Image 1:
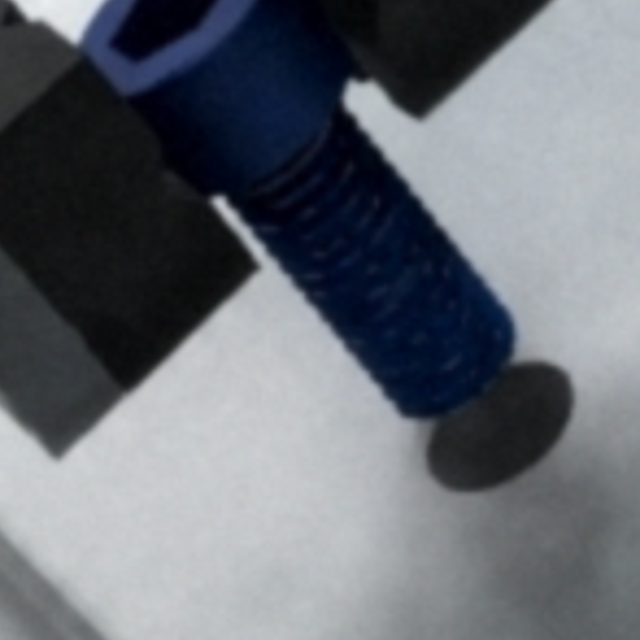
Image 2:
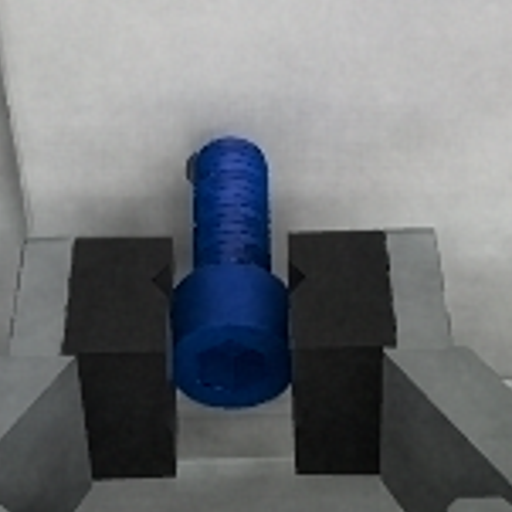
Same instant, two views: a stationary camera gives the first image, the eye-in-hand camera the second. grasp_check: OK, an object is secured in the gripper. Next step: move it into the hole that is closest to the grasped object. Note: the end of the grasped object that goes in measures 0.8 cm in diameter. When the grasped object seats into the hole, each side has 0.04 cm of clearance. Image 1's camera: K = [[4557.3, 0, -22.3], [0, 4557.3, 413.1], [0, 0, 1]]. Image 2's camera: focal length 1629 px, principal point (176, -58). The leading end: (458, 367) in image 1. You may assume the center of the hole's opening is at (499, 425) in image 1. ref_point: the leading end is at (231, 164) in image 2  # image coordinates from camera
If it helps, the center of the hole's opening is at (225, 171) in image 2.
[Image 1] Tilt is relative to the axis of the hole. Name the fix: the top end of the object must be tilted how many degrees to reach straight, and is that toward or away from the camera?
2.7 degrees toward the camera

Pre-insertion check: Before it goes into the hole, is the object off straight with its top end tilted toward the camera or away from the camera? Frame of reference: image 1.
Its top end is tilted 2.7° away from the camera.

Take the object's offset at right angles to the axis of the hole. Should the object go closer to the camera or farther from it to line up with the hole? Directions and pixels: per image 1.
Closer
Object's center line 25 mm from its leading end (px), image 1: (204, 52)
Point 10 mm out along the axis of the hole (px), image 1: (405, 306)
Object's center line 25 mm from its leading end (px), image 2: (232, 342)
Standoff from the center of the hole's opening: 2 mm
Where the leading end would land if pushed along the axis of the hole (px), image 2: (230, 150)
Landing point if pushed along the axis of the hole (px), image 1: (478, 394)

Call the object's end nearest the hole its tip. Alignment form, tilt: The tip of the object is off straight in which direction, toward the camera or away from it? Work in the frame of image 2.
The tip is off straight by 2.7° away from the camera.
